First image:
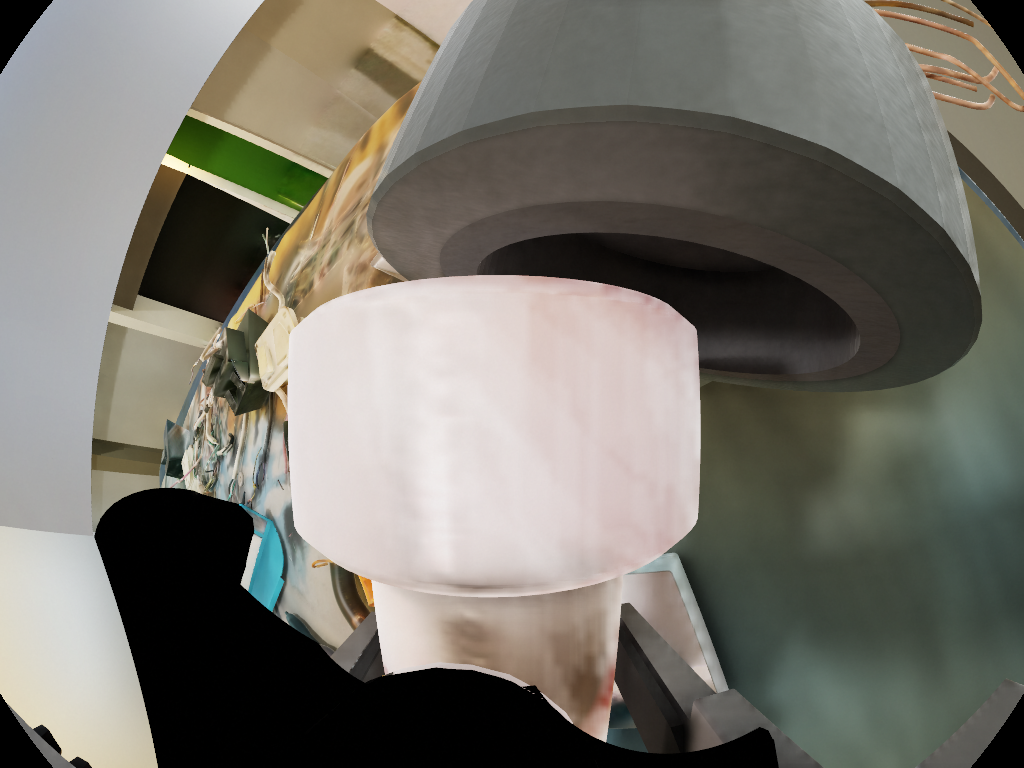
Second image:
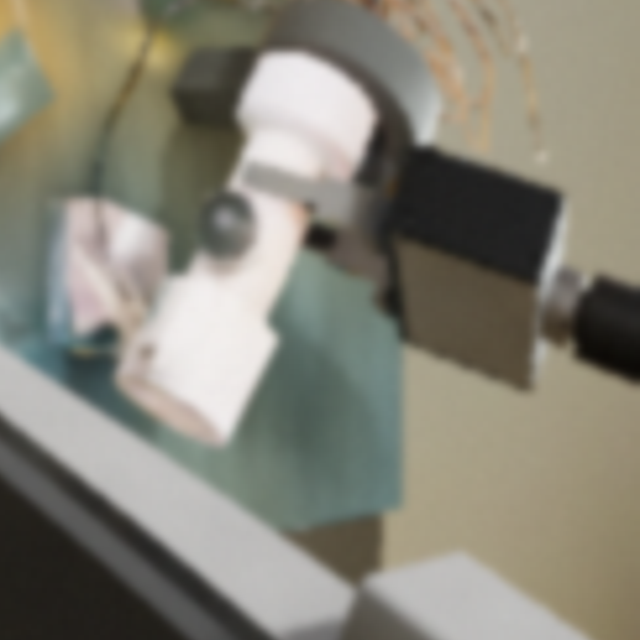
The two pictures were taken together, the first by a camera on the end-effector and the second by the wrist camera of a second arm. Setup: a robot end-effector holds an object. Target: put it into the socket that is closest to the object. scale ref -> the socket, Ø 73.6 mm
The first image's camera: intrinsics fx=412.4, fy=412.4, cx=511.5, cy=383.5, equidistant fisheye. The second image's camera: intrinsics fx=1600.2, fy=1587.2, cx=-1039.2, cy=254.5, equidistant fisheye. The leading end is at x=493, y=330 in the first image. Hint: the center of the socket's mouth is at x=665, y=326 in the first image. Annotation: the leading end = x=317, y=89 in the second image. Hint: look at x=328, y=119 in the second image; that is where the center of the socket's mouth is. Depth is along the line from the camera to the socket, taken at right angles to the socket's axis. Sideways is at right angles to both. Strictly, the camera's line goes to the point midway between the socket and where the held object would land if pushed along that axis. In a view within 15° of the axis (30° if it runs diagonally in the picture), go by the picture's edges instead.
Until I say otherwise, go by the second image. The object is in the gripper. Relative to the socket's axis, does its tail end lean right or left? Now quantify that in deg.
Right, 5°

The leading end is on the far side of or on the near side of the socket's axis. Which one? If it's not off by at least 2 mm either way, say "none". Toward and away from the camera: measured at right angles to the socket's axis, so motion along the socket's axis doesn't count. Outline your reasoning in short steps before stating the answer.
The second image: leading end at x=317, y=89, socket at x=328, y=119
The first image: leading end at x=493, y=330, socket at x=665, y=326
Let g be the gap along the axis, d the offset away from the second image's camera, and s the offset to the right in the second image
s ≈ -13.4 mm
In the second image it looks -10.4 mm out along the axis: 0.8 g + 0.6 d + 0.01 s = -10.4
In the first image it looks -30.6 mm across the axis (right is positive): 0.77 d + 0.64 s = -30.6
Solving: g = 8.6 mm, d = -28.6 mm
=> Near side

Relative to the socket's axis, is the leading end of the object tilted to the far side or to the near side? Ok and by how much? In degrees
Near side, 13°
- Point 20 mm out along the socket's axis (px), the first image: x=644, y=429
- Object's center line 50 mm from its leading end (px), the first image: x=497, y=588
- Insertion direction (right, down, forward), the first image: [0.23, -0.97, 0.05]
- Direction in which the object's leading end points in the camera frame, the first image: [-0.01, -1.00, 0.05]
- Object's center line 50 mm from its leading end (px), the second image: x=283, y=170
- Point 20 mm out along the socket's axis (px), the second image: x=314, y=146
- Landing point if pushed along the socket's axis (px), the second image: x=323, y=78
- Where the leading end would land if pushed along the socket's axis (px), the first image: x=503, y=287
